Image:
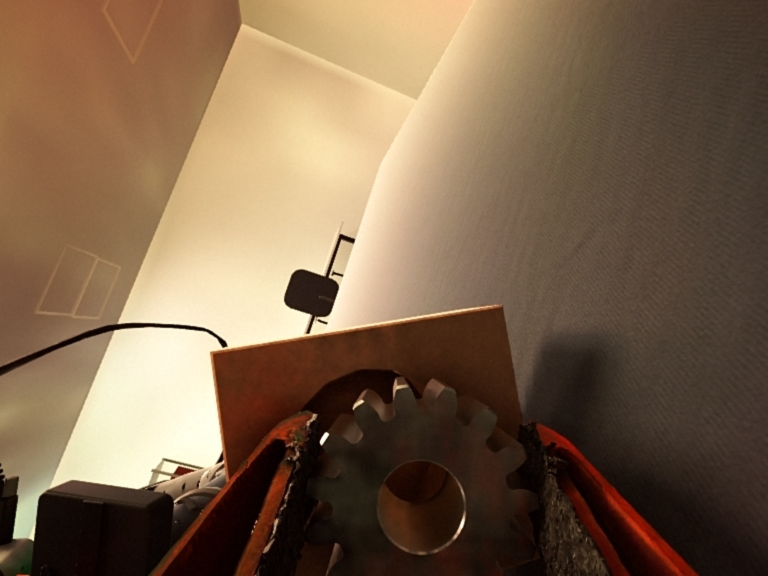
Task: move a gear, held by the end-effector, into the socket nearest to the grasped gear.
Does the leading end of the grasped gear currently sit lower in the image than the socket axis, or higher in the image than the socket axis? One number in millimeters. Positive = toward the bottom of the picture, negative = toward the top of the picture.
1.0
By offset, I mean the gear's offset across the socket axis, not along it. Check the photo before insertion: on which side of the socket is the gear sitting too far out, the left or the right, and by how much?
The right, 8.2 mm
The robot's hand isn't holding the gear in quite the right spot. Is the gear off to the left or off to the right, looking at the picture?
It's off to the right.
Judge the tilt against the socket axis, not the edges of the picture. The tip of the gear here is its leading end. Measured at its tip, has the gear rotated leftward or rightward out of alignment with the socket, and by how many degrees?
Rightward, 14°
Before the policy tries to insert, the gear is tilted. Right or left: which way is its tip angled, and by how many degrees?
Right, 14 degrees
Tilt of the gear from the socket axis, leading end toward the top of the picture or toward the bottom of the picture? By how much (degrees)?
Down, 2°
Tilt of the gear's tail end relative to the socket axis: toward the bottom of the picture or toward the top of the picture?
Up
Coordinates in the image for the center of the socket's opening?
[373, 455]
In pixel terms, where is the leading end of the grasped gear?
[413, 467]
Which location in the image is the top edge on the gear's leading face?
[412, 375]
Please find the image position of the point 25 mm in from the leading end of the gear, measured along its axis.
[421, 506]
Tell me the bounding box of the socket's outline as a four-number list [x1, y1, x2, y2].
[285, 369, 453, 547]
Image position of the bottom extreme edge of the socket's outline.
[372, 547]
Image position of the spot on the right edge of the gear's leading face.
[504, 467]
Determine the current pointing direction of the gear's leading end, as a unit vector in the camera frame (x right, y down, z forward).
[0.02, 0.14, 0.99]
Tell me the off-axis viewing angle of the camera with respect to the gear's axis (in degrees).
15°
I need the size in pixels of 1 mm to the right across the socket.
3.9
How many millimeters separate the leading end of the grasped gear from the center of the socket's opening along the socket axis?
7.9 mm
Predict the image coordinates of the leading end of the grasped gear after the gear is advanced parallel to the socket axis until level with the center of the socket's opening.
[404, 458]
